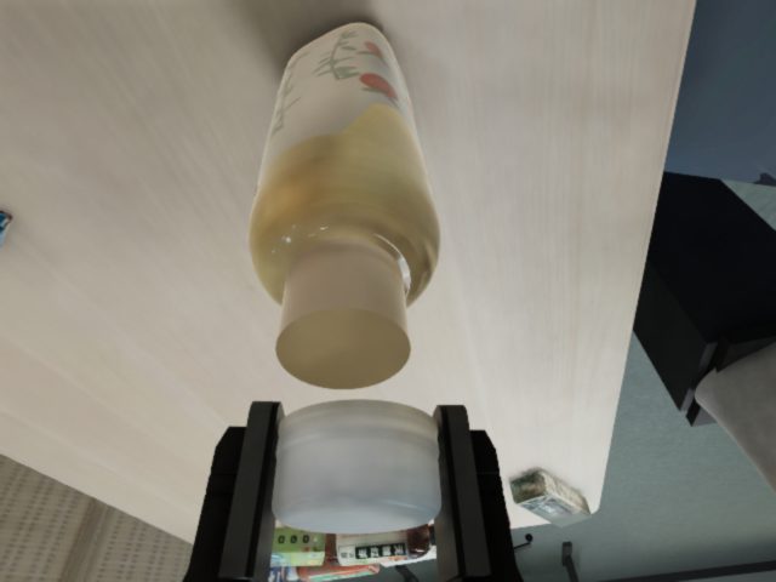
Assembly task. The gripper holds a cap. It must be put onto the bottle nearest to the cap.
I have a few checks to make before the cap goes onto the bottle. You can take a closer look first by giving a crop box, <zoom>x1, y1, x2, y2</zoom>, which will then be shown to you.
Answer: <zoom>170, 280, 470, 580</zoom>
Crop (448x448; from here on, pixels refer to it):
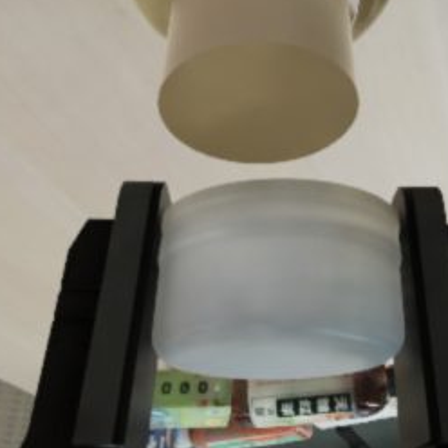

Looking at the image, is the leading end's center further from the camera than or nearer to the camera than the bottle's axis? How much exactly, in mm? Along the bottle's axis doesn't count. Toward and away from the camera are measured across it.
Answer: further, 13.1 mm

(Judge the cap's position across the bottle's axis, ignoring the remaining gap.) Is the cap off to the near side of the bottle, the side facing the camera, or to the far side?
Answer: far

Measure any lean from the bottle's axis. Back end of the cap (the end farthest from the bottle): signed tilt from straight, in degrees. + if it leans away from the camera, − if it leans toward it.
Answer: 8°

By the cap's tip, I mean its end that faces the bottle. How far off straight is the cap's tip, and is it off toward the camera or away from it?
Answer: 8°, toward the camera
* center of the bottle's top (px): (259, 109)
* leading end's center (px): (281, 225)
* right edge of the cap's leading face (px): (397, 225)
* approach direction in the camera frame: [-0.05, -0.71, 0.70]
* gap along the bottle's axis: 15.3 mm
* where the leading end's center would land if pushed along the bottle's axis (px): (280, 150)
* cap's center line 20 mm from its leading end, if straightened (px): (282, 347)
